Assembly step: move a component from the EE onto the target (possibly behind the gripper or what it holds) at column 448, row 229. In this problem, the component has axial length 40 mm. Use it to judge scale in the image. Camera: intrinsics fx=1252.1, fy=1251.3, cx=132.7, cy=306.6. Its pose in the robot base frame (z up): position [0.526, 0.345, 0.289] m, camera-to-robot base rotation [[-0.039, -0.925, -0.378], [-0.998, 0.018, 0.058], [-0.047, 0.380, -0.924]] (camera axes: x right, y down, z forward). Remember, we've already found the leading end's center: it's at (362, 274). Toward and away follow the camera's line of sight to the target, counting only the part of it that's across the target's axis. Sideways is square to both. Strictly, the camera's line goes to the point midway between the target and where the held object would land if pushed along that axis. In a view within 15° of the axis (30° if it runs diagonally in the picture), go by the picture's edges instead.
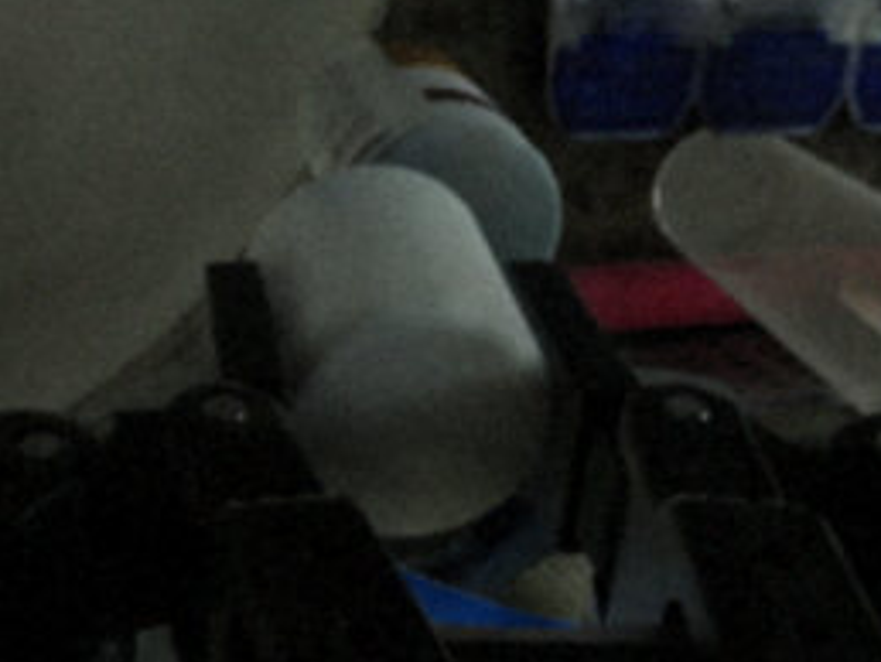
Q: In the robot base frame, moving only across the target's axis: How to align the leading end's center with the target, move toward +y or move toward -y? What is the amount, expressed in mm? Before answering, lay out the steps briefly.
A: Move to the right ≈ 14.2 mm, along [0.42, -0.91, 0.00]
Move further from the camera ≈ 5.3 mm, along [-0.91, -0.42, 0.00]
y: 14.2 × -0.91 + 5.3 × -0.42 = -15.1 mm
Answer: -y, 15.1 mm
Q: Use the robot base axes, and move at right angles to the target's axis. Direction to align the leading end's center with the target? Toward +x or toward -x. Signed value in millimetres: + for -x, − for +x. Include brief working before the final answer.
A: Move to the right ≈ 14.2 mm, along [0.42, -0.91, 0.00]
Move further from the camera ≈ 5.3 mm, along [-0.91, -0.42, 0.00]
x: 14.2 × 0.42 + 5.3 × -0.91 = 1.1 mm
Answer: -1.1
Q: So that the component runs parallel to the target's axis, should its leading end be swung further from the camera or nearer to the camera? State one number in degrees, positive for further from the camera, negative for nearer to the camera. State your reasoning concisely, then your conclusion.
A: If it were straight, the component would be seen about 22° from end-on
It's seen about 28° from end-on
Its back end leans 28 - 22 = 6° further from the camera, so its leading end points nearer to the camera
Answer: 6
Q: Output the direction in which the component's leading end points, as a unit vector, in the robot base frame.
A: [0.11, 0.02, -0.99]
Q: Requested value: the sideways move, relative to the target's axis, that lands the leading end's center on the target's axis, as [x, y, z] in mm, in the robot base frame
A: [1.2, -15.0, 0.0]
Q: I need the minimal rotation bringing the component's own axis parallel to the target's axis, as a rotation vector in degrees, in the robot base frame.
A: [-1, 6, 0]
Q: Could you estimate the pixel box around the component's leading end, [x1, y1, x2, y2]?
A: [243, 164, 483, 375]
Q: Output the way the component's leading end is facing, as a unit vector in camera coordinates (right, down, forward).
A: [0.02, -0.48, 0.88]
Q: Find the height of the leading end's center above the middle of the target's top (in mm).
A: 15.7 mm
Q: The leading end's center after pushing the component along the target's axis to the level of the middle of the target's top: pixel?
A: (350, 239)
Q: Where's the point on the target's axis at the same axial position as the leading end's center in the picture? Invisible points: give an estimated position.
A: (469, 264)
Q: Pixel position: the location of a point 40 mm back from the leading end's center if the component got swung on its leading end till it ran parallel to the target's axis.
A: (405, 398)
